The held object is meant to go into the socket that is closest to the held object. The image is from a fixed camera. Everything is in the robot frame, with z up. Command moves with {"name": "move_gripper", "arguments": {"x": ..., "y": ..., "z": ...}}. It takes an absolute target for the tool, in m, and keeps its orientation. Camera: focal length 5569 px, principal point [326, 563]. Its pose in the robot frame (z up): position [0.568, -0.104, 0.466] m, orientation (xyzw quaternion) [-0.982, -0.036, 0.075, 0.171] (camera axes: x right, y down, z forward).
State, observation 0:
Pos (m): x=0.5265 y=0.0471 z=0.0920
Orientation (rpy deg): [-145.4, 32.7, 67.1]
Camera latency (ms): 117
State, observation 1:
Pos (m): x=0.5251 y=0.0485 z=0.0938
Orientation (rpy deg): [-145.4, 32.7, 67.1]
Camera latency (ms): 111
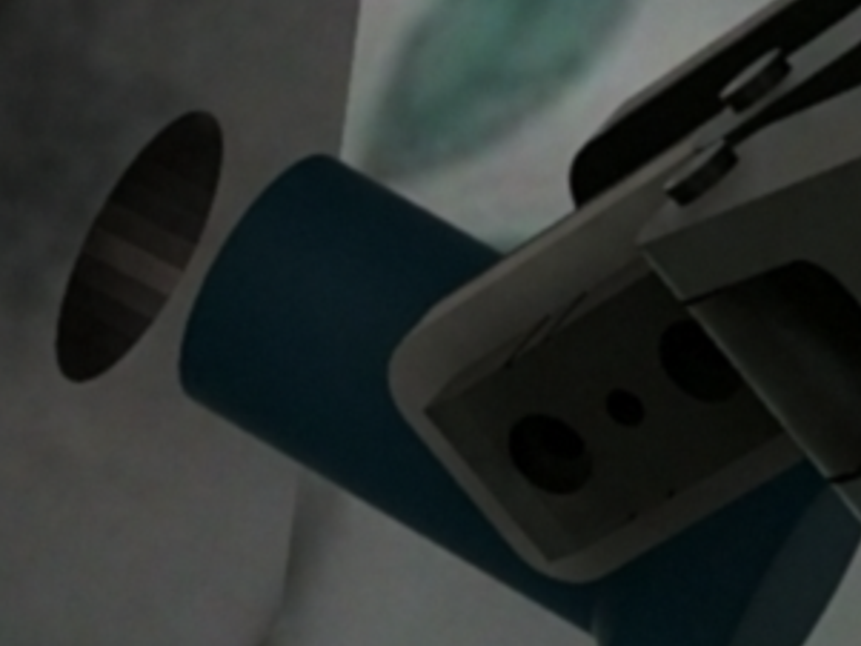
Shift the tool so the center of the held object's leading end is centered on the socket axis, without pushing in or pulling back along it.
{"name": "move_gripper", "arguments": {"x": 0.5240, "y": 0.0462, "z": 0.0947}}

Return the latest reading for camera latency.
111 ms

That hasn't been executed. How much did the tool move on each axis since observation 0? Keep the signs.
x=-0.0014 y=0.0014 z=0.0018
